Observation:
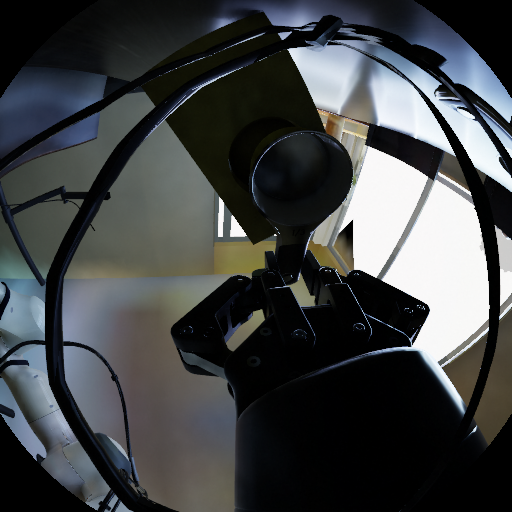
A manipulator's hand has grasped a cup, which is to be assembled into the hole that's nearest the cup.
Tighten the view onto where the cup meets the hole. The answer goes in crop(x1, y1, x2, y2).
crop(140, 30, 350, 240)
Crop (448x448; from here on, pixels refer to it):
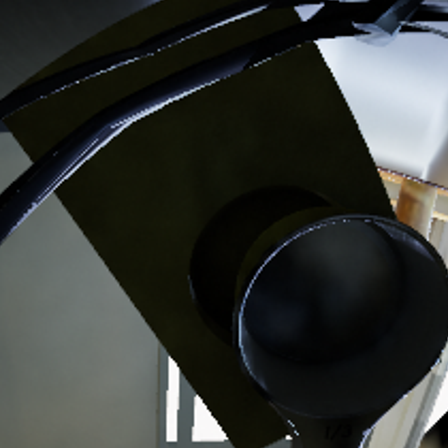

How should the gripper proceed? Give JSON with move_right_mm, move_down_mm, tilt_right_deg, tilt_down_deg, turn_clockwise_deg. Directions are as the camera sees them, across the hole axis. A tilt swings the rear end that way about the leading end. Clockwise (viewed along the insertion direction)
{"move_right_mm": -10.8, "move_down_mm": -1.8, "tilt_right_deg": 0, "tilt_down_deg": -5, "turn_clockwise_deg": 0}

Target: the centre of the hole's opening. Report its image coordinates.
(283,276)

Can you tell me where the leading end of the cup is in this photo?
(323,290)

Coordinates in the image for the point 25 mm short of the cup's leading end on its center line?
(348,324)

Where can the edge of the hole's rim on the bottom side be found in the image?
(280,359)

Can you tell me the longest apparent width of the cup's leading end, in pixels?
172 px

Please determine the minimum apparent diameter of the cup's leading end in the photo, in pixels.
155 px

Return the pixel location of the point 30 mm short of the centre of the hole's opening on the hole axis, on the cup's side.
(305,302)

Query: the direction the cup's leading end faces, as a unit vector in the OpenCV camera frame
[-0.13, -0.72, 0.69]

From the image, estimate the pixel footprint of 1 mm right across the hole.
2.9

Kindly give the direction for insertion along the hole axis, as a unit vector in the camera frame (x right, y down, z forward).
[-0.12, -0.65, 0.75]

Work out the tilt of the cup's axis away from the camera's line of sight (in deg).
27 degrees

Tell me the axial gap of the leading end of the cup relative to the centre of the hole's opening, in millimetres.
11.8 mm

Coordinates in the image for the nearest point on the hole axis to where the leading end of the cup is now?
(291,285)

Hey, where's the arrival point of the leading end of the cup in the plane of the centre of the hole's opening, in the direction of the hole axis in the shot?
(314,281)
